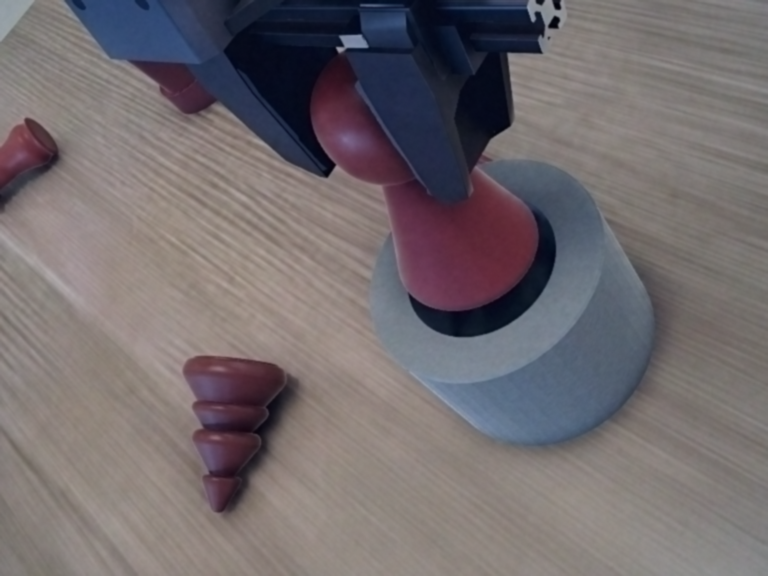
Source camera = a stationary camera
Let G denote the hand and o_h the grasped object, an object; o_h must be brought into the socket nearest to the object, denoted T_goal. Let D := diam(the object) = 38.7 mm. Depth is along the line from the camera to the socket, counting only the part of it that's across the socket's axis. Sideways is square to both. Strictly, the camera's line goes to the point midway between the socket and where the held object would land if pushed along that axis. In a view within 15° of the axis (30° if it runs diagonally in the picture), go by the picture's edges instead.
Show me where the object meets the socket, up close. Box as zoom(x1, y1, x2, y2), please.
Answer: zoom(320, 120, 610, 410)
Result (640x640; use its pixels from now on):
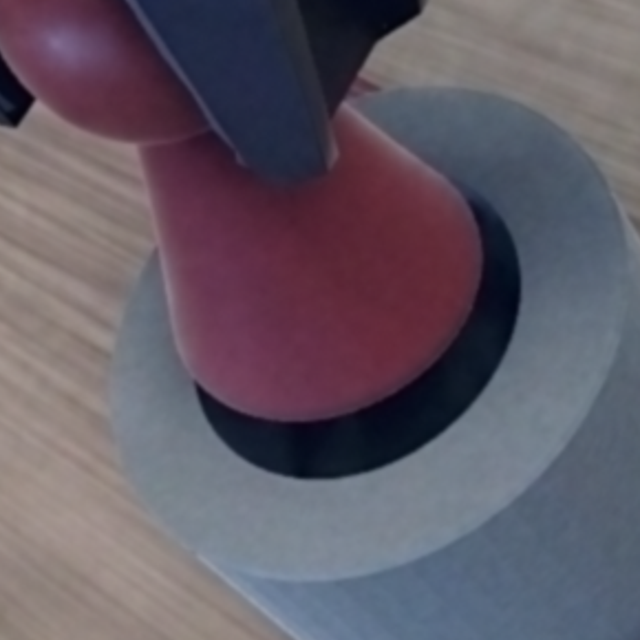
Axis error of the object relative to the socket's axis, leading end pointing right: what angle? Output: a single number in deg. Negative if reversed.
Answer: -8
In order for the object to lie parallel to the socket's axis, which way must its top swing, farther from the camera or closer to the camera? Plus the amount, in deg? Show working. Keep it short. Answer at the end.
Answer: If it were straight, the object would be seen about 40° from end-on
It's seen about 42° from end-on
Its top leans 42 - 40 = 2° farther from the camera, so its leading end points closer to the camera
Final answer: 2° closer
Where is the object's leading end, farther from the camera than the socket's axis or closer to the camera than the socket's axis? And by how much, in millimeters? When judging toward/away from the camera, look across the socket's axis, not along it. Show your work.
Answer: Leading end at (330, 293), socket at (350, 317)
Gap along the axis ≈ 3.2 mm
Pushed straight in, it lands at (340, 306)
Its miss has a component of 15.1 px farther from the camera
Scale that way ≈ 6.35 px/mm
Offset = 15.1 / 6.35 = 2.4 mm
Final answer: 2.4 mm farther
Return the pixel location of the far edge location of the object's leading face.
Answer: (256, 207)
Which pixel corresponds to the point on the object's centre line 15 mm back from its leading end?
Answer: (288, 218)
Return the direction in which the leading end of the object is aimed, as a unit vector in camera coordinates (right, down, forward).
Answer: [0.39, 0.55, 0.74]
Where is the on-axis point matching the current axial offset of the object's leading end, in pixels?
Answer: (339, 305)
